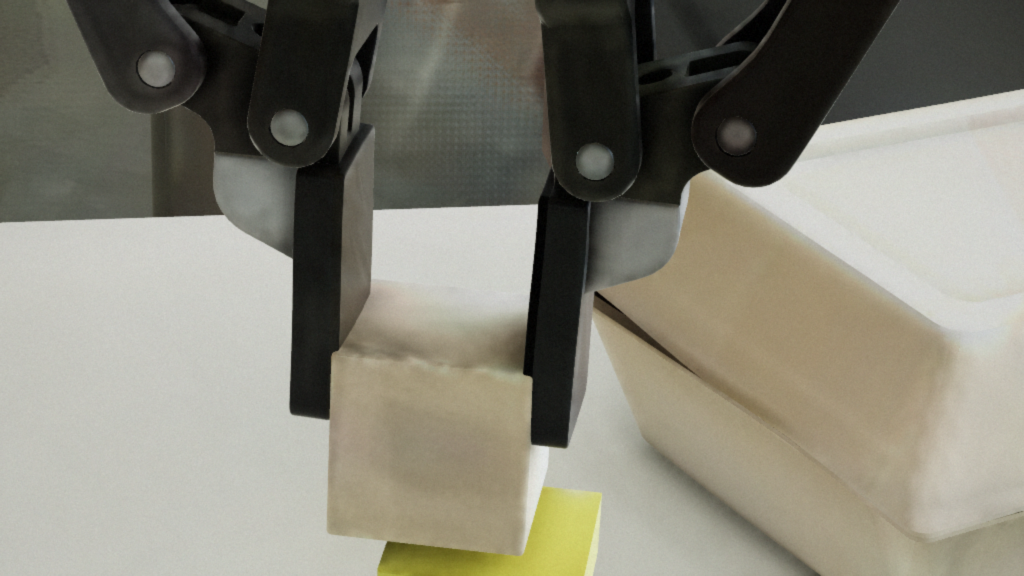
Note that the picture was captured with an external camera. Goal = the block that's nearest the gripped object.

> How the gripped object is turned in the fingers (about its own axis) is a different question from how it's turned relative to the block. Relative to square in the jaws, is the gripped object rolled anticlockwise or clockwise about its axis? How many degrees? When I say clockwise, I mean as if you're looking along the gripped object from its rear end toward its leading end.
Anticlockwise, 1 degree
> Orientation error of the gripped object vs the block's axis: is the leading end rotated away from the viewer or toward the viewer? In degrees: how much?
Toward, 3 degrees
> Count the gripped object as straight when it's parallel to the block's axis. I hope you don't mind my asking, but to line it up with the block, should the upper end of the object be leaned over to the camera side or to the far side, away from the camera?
Camera side
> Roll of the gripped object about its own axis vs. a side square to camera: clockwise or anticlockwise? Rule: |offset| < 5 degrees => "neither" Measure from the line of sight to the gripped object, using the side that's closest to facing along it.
Clockwise
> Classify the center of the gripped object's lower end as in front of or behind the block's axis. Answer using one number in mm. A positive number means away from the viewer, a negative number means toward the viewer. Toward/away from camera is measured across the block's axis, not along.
0.5
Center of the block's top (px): (492, 529)
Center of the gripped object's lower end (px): (440, 501)
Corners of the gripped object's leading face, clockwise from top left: (362, 448), (548, 469), (523, 558), (325, 536)
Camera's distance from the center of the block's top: 38.3 cm
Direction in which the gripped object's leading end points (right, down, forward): [-0.05, 0.92, 0.39]
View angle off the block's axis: 59 degrees
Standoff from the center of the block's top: 4.1 mm
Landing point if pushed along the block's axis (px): (439, 525)
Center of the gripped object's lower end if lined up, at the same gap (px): (494, 506)
